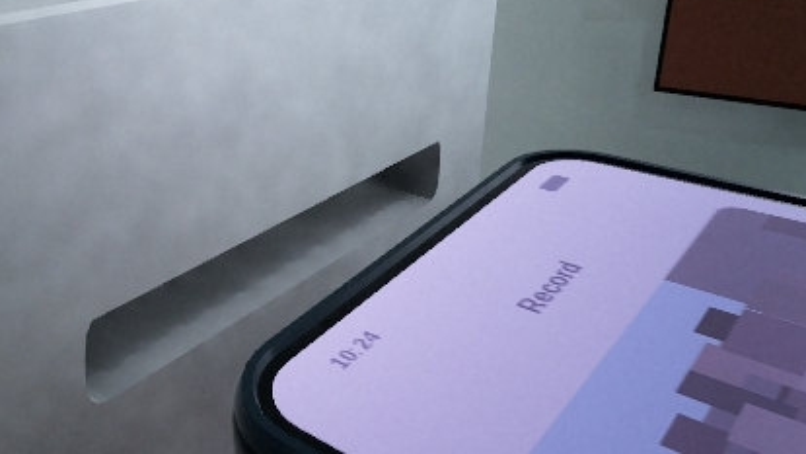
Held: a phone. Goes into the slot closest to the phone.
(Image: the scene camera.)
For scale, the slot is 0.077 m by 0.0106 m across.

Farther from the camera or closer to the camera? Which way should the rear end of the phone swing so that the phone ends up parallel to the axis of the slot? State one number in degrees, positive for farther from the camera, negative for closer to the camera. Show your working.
If it were straight, the phone would be seen about 65° from end-on
It's seen about 63° from end-on
Its rear end leans 65 - 63 = 2° closer to the camera, so its leading end points farther from the camera
So: +2
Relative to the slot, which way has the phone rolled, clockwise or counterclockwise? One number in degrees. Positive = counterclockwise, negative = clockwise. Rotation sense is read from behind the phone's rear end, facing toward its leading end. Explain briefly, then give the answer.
Across its leading end, its midline runs from (399, 296) to (400, 232)
Matched to the slot, that would run from (398, 298) to (401, 231)
So it's rolled about 5° counterclockwise
So: +5
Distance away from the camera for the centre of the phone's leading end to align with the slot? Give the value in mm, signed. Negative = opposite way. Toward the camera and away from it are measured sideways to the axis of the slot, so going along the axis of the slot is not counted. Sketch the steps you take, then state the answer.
Leading end at (399, 265), slot at (304, 245)
Gap along the axis ≈ 14.3 mm
Pushed straight in, it lands at (305, 231)
Its miss has a component of 3.4 px closer to the camera
Scale that way ≈ 3.86 px/mm
Offset = 3.4 / 3.86 = 0.9 mm
So: +0.9
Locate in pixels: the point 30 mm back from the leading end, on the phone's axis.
(665, 359)
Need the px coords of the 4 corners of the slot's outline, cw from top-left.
(82, 325), (442, 139), (437, 198), (87, 413)
